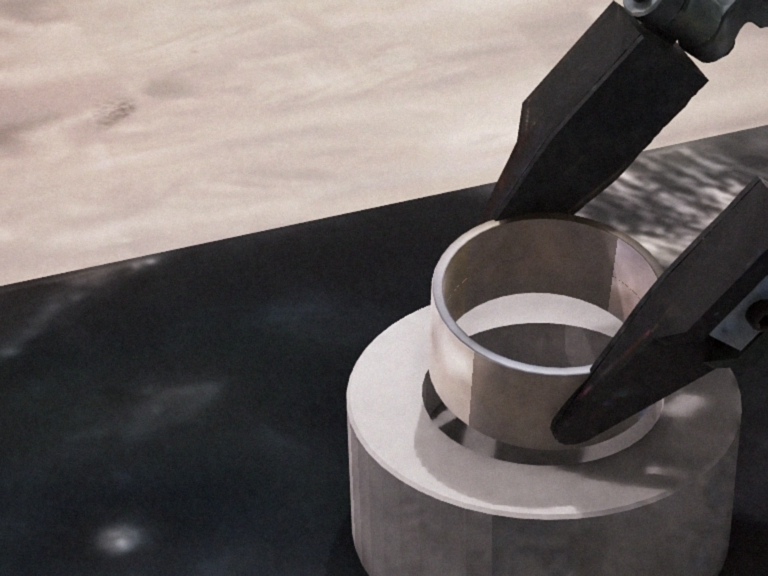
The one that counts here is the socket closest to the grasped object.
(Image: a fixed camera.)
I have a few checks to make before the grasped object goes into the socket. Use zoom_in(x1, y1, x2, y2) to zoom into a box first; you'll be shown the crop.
zoom_in(348, 156, 768, 576)
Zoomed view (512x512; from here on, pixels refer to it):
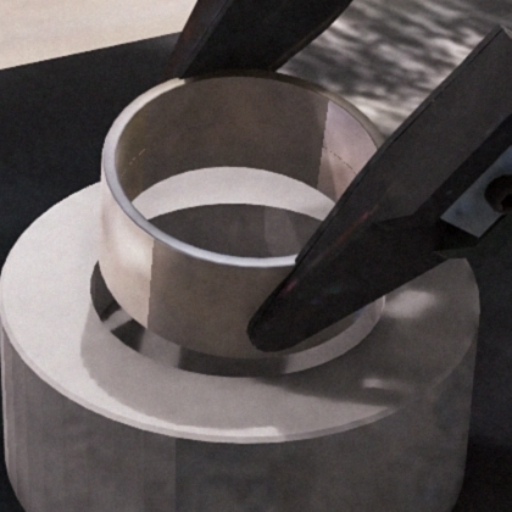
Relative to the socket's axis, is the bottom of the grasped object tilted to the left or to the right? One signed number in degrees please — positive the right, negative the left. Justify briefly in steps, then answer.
Bottom at (238, 254)
10 mm back along its center line: (243, 208)
If it were straight, that would be at (240, 201)
The difference has a component of 3.9 px to the right
At about 6.59 px/mm, that's 3.9 / 6.59 = 0.6 mm
Its top leans asin(0.6 / 10) = 3° that way, so its bottom points to the left
Final answer: -3
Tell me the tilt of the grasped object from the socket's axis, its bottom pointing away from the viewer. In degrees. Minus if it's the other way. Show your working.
If it were straight, the grasped object would be seen about 55° from end-on
It's seen about 45° from end-on
Its top leans 55 - 45 = 10° toward the viewer, so its bottom points away from the viewer
Final answer: 10
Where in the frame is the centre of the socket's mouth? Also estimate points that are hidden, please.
(237, 285)
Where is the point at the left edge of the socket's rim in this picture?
(90, 281)
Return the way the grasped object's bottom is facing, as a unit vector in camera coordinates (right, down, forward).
[-0.02, 0.73, 0.68]
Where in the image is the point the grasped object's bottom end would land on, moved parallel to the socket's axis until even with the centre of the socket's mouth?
(238, 284)
